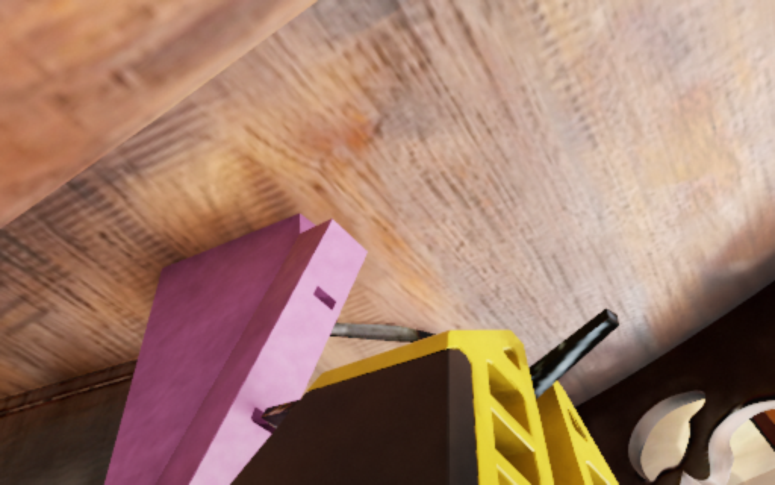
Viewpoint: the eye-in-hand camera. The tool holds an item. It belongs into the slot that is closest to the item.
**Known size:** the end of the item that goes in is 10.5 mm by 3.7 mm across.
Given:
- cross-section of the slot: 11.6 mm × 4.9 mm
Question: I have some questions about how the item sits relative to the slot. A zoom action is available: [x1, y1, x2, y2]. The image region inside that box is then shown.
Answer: [160, 320, 320, 480]
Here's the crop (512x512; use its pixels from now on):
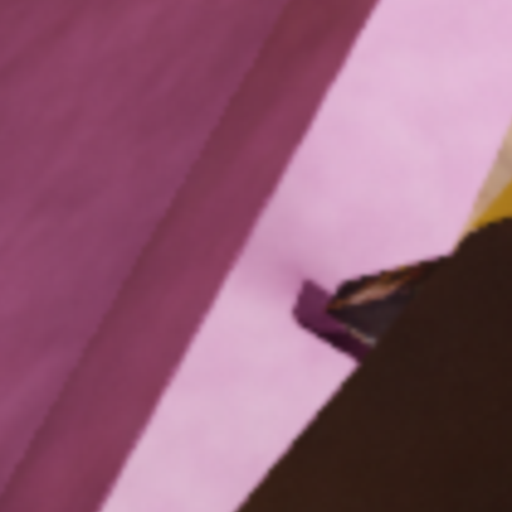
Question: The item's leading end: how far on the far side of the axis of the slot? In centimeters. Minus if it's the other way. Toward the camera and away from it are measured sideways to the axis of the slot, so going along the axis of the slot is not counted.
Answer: 0.1
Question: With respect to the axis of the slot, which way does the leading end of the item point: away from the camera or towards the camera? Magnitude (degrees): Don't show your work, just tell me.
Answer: 6.2° away
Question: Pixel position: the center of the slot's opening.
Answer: [335, 322]
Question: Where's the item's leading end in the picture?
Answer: [361, 319]
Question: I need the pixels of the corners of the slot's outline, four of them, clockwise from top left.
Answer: [307, 277], [383, 327], [364, 367], [286, 317]
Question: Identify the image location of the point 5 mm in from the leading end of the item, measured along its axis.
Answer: [382, 317]
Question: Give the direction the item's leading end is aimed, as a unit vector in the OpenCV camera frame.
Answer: [-0.60, 0.29, 0.74]
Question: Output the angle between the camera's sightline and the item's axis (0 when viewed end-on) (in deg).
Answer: 25.6
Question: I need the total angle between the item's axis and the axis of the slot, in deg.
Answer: 6.3
